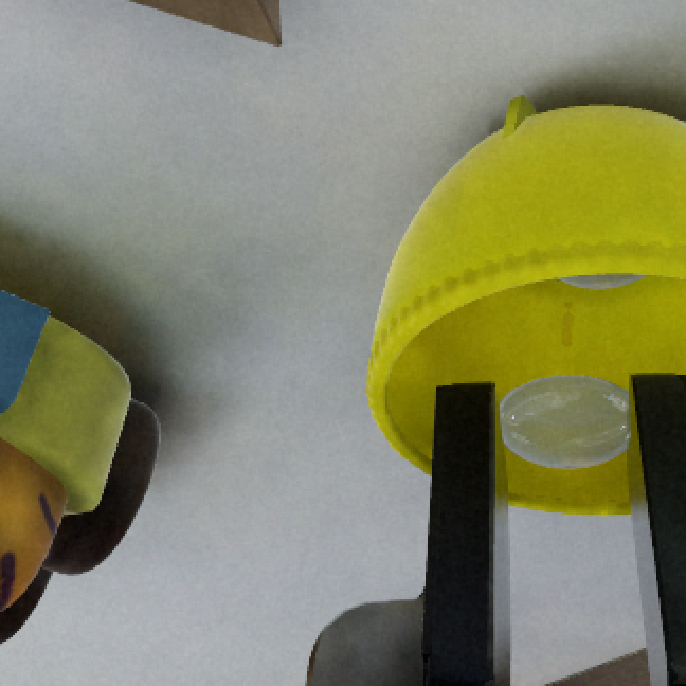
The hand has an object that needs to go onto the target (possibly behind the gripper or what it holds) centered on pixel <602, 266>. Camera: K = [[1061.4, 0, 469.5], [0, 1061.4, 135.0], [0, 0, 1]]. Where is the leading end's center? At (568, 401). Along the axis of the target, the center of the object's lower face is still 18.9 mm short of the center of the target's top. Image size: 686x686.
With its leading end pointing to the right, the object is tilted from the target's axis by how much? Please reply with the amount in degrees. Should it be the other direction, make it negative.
-0.1
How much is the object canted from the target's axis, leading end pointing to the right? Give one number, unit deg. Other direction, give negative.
-0.1
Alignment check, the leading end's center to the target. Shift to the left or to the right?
right
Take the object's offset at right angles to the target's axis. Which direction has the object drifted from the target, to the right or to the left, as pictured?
It has drifted to the left.
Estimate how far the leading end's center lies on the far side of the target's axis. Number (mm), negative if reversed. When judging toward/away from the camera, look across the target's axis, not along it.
4.0
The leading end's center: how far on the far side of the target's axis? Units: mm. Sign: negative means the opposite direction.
4.0
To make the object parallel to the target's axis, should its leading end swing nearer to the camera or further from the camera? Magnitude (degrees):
further, 6.0 deg
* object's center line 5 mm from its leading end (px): (569, 438)
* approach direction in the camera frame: [0.03, -0.71, 0.71]
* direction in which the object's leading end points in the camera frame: [0.02, -0.78, 0.63]
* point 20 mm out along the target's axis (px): (611, 391)
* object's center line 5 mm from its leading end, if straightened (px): (569, 436)
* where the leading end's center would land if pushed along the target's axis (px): (563, 285)
